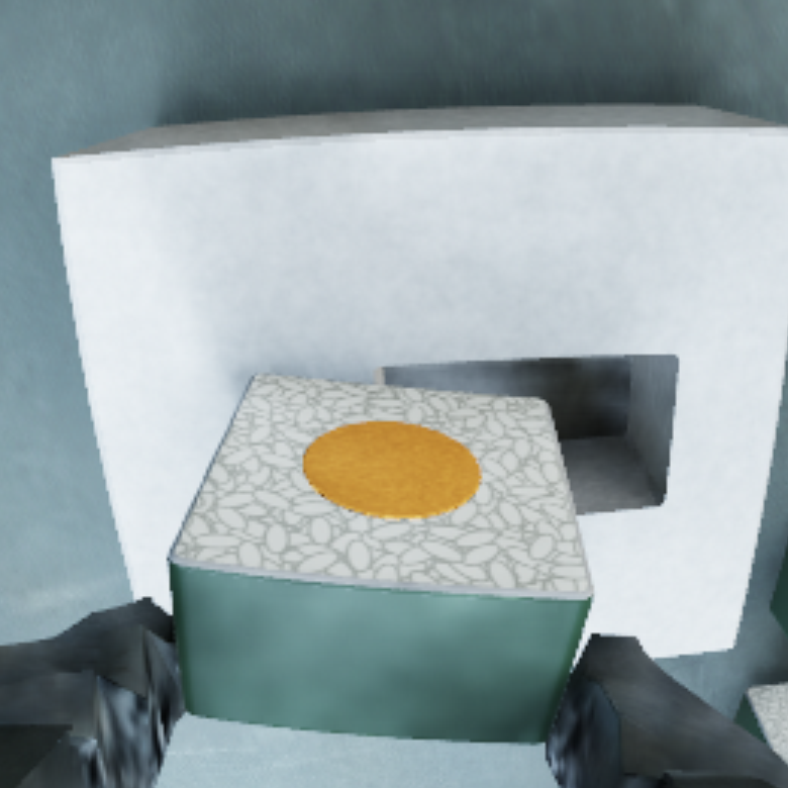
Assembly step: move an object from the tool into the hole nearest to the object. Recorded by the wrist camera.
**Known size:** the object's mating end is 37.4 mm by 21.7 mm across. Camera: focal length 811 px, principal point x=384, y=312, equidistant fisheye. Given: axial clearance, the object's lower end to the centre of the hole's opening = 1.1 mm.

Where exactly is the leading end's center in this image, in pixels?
x=393, y=455
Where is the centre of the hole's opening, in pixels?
x=529, y=442
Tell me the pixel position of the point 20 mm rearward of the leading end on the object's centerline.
x=385, y=552
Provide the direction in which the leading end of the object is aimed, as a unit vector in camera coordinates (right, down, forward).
[0.05, -0.37, 0.93]
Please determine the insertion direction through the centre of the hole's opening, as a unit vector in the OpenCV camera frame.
[0.03, -0.31, 0.95]
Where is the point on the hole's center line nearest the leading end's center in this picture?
x=530, y=446
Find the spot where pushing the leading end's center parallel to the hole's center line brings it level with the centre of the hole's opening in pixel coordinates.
x=393, y=451
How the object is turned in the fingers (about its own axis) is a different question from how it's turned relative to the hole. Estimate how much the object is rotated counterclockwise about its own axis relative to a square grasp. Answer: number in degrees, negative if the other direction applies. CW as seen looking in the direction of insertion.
+2
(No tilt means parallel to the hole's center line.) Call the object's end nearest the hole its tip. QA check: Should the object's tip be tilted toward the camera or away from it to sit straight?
The tip should be tilted 4° away from the camera.
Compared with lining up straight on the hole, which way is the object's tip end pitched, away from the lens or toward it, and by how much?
Toward the lens, 4°
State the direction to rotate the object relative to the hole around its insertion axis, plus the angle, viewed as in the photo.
counterclockwise, 7°
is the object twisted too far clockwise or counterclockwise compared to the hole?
clockwise
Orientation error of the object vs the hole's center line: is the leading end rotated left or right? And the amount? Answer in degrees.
Right, 2°
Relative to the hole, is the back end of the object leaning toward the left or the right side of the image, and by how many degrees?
Toward the left side, 2 degrees
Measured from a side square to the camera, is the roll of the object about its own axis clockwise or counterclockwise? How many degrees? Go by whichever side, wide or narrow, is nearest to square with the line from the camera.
Clockwise, 1°
